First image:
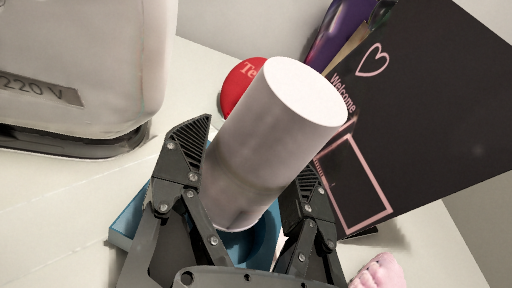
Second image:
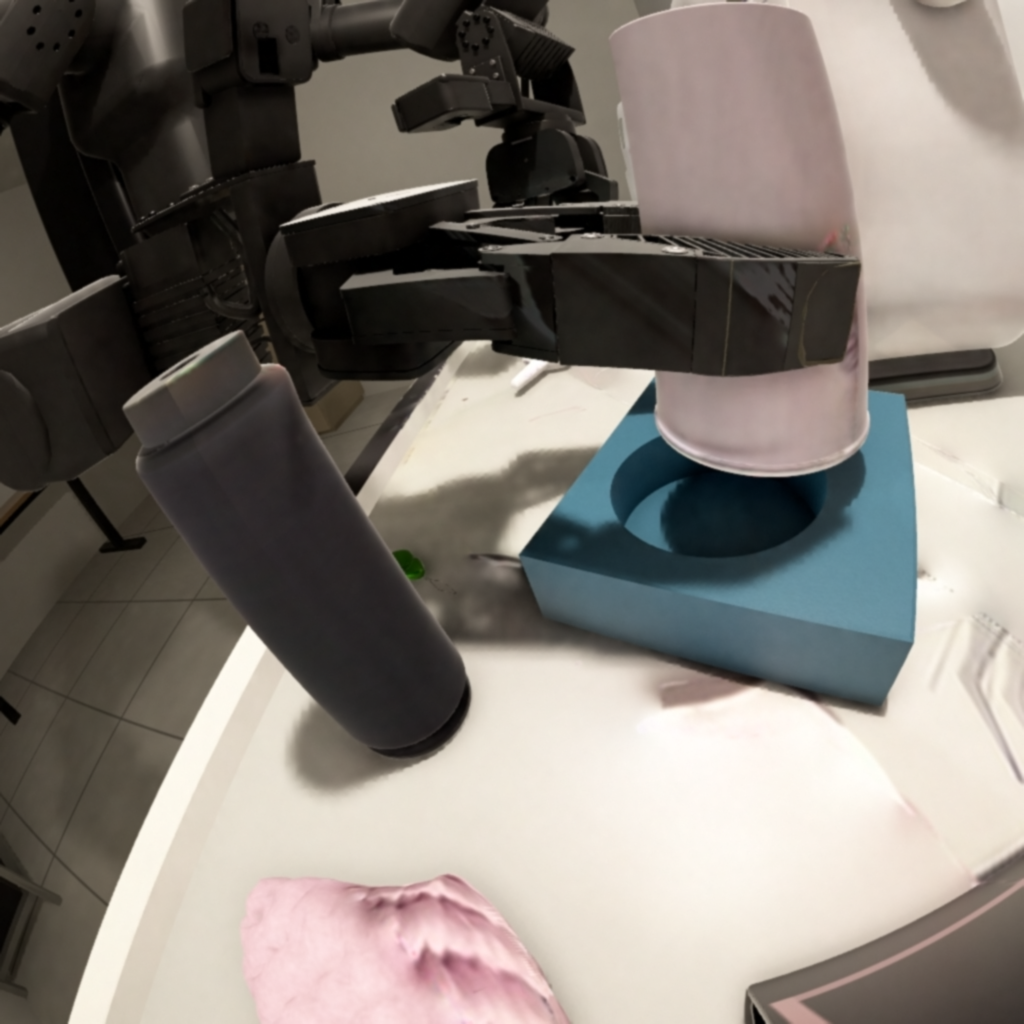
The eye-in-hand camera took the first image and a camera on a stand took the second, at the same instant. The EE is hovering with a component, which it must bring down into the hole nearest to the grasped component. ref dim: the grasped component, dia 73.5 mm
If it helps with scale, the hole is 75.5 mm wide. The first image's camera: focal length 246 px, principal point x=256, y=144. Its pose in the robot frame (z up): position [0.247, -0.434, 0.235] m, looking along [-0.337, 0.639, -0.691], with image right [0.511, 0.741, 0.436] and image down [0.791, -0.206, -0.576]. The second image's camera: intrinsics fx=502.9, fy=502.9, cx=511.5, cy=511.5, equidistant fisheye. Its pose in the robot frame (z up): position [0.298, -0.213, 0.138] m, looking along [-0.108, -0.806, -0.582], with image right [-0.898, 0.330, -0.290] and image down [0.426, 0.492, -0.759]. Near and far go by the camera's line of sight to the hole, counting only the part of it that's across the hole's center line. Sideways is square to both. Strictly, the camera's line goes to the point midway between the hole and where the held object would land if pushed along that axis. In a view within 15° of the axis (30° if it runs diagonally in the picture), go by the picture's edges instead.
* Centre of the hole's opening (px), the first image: x=228, y=219
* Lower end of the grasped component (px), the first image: x=227, y=190
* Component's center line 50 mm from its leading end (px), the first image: x=251, y=158
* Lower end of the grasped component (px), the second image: x=762, y=412
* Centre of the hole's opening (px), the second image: x=718, y=478
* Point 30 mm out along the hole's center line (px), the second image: x=712, y=400
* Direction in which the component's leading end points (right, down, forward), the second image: [0.26, 0.76, 0.59]
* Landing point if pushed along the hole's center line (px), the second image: x=763, y=458
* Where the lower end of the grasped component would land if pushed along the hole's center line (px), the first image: x=220, y=199

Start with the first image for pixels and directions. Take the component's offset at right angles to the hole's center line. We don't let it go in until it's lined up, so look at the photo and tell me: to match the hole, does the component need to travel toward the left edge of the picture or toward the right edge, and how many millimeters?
Toward the right edge, 17.7 mm

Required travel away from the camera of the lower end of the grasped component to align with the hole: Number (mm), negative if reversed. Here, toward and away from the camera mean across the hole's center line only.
-9.1

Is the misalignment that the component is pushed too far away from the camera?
Yes

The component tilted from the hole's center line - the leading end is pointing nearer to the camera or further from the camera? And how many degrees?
Nearer, 1 degree
